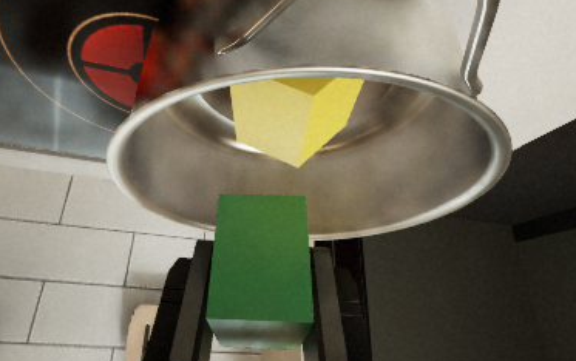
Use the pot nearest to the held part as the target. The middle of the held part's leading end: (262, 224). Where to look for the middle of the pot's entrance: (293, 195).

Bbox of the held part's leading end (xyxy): [219, 193, 306, 248]
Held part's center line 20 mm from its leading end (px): (260, 279)
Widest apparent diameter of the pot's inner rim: 381 px
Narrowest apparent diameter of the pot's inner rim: 160 px
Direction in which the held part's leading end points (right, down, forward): [0.05, -0.83, 0.55]
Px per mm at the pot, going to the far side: 1.1
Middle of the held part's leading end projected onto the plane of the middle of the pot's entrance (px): (262, 199)

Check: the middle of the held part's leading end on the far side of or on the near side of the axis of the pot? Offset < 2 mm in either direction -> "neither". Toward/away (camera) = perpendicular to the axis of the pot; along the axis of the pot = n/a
Far side

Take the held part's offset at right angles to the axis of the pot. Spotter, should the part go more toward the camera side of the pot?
Yes

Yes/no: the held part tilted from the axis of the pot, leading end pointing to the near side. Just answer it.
No

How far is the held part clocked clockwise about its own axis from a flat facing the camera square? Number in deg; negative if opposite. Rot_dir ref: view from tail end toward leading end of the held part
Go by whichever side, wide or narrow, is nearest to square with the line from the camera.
0

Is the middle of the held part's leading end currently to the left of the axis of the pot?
Yes

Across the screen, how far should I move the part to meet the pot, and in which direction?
10.8 mm to the right
